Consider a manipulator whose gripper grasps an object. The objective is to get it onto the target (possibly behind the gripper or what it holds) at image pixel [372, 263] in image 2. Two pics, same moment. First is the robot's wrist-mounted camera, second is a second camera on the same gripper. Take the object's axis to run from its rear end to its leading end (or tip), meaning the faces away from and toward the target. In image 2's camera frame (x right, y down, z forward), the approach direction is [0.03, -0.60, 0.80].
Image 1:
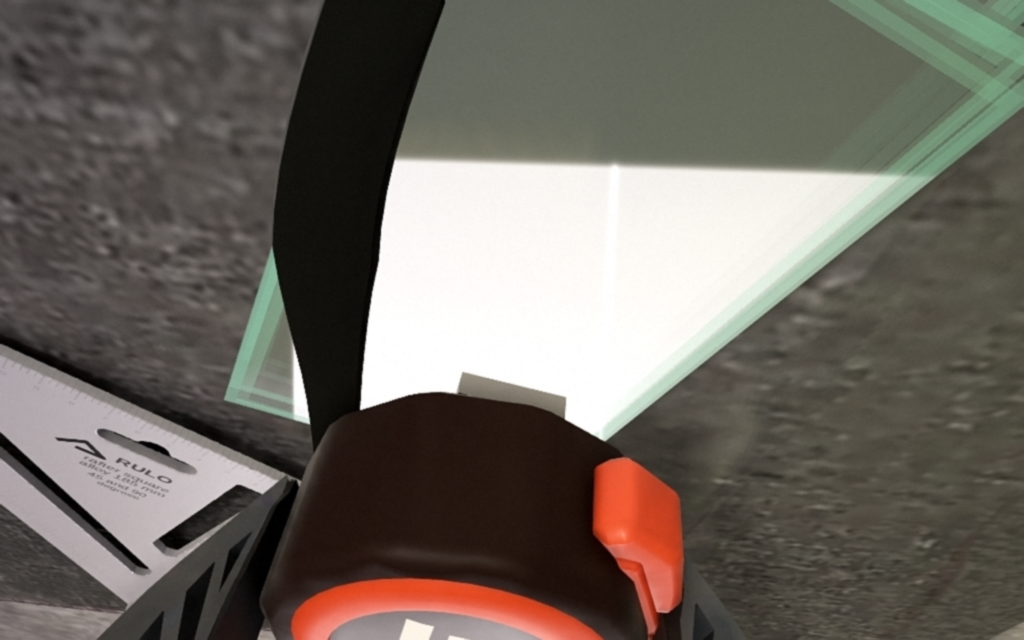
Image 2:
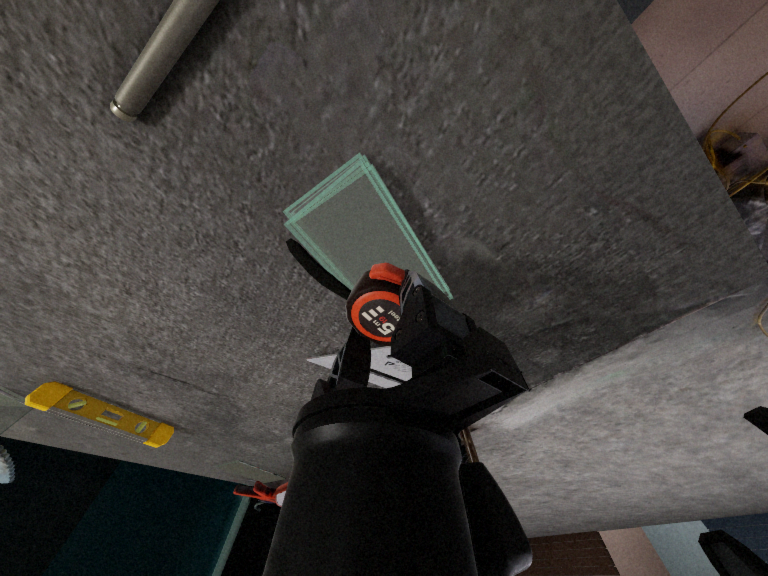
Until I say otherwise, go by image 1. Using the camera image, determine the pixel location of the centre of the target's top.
[513, 284]
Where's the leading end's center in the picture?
[422, 349]
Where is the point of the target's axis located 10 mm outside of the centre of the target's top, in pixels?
[508, 325]
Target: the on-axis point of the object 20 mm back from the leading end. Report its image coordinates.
[396, 450]
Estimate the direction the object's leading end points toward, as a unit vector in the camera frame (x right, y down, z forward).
[0.10, -0.70, 0.71]
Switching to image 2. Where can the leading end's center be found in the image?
[355, 282]
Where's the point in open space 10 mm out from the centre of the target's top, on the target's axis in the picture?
[371, 269]
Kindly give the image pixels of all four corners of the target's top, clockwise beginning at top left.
[280, 222], [361, 159], [447, 297], [379, 327]
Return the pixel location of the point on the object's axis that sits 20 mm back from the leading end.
[349, 294]
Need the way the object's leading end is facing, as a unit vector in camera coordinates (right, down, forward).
[0.15, -0.54, 0.83]
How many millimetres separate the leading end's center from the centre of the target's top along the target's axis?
22.7 mm
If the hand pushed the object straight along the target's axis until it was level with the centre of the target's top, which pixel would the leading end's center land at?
[358, 269]
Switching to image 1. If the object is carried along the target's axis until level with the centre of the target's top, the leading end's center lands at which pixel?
[443, 248]
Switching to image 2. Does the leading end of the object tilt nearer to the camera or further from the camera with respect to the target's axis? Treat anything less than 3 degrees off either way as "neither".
neither
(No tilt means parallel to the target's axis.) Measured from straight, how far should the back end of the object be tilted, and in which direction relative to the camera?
2°, away from the camera
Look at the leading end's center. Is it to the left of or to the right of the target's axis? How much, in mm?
12.2 mm left
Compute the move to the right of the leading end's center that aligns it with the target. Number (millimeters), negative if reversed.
12.2
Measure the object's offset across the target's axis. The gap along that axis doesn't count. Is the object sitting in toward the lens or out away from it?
out
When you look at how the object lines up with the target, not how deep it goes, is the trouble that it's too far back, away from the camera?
Yes
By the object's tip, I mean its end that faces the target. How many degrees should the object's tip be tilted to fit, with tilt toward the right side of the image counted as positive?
-7°
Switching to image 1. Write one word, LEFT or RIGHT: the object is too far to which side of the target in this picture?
LEFT
